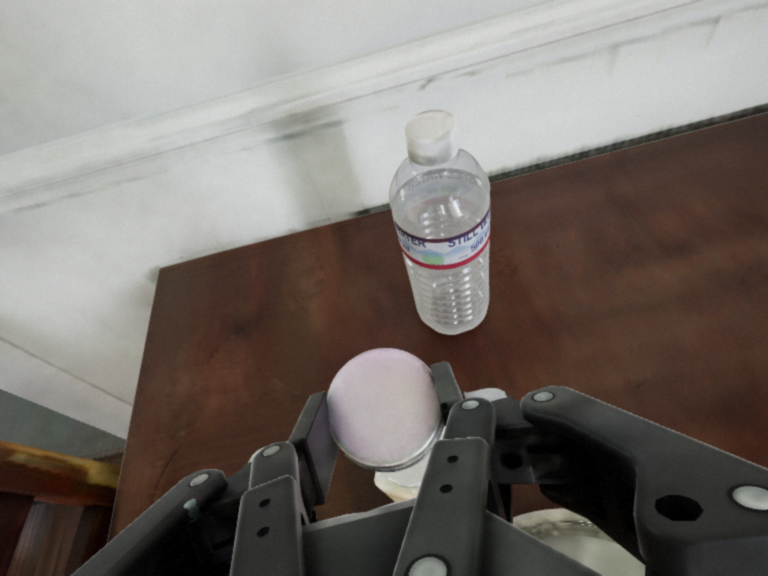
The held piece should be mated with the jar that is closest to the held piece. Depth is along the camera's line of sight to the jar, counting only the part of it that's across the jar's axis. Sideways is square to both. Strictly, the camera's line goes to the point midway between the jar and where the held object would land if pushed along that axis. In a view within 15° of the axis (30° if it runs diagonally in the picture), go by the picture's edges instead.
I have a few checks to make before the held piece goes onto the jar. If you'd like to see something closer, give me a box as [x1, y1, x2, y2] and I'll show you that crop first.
[270, 276, 570, 576]
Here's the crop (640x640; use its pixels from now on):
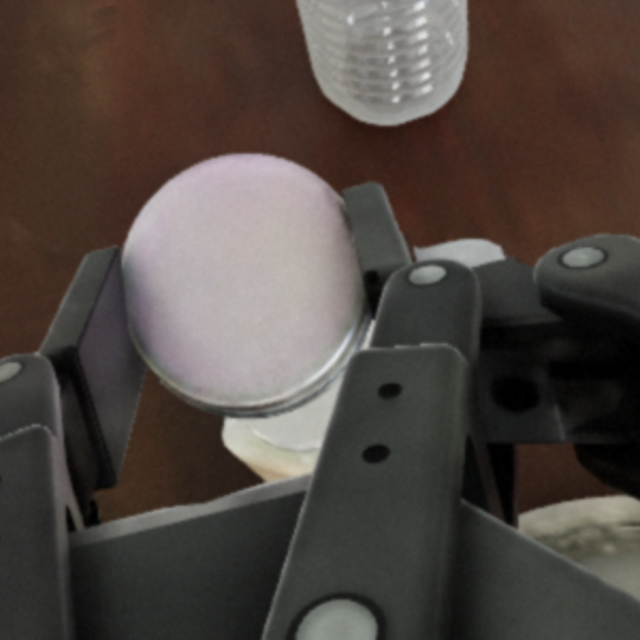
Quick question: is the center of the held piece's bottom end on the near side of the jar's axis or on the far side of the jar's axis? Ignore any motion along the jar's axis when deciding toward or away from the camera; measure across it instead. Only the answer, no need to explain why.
near side
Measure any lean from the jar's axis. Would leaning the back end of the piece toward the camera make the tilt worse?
Yes
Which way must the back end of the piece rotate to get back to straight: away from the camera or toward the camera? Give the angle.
Away from the camera, 6.6°
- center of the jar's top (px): (295, 361)
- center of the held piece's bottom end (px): (249, 285)
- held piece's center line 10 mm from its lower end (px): (240, 272)
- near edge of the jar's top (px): (335, 432)
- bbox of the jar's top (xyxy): [220, 285, 372, 443]
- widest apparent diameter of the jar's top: 158 px
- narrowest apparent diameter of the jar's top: 150 px
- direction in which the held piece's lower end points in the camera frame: [0.17, 0.46, 0.87]
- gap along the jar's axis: 78.3 mm
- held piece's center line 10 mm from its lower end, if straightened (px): (238, 265)
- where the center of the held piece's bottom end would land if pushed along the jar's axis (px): (309, 389)
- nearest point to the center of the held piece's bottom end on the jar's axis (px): (232, 248)
